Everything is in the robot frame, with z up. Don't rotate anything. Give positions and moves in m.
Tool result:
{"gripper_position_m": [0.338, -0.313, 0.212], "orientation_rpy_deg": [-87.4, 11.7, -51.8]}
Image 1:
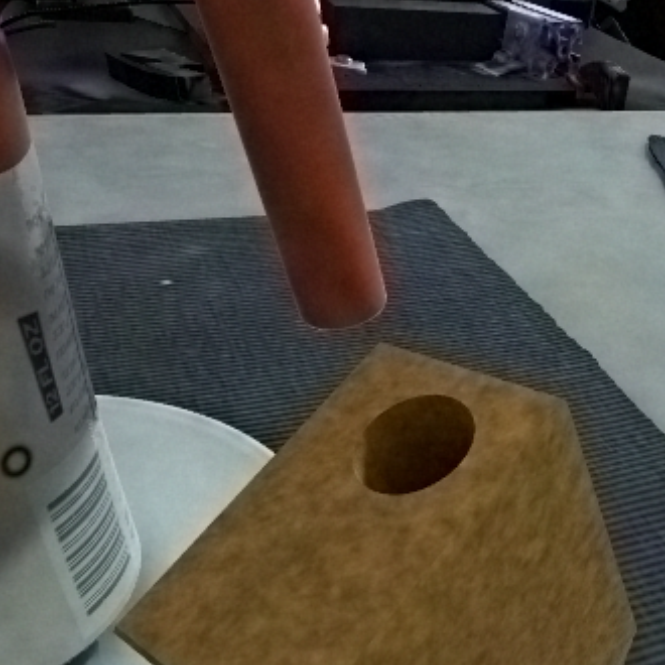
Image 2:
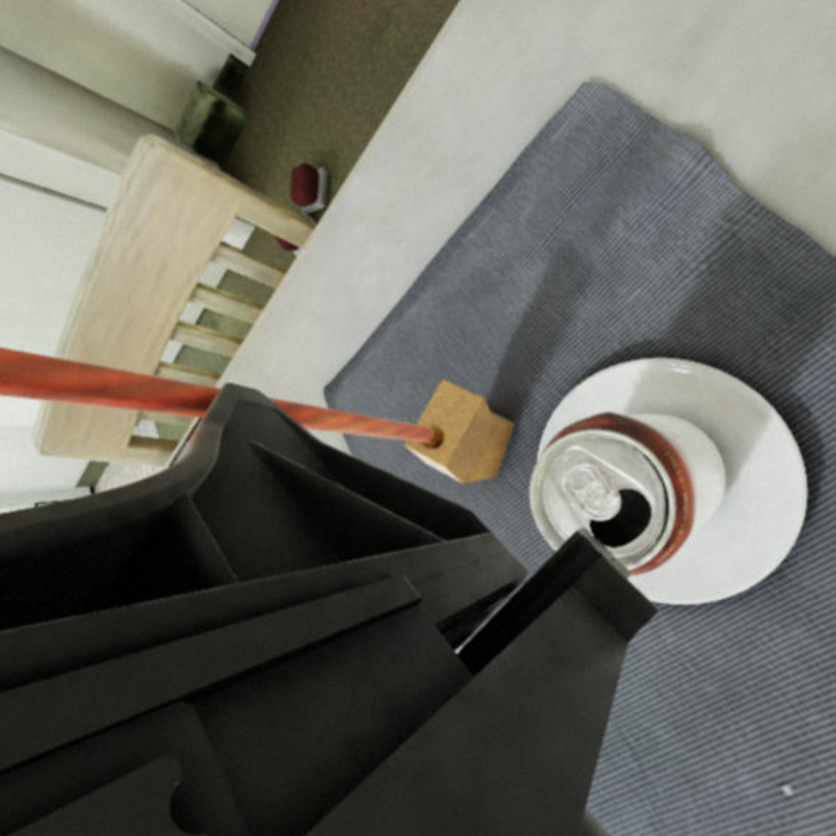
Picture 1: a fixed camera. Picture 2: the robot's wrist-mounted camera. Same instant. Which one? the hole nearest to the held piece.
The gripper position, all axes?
[0.338, -0.313, 0.212]

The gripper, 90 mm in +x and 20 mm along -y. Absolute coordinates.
[0.428, -0.333, 0.212]
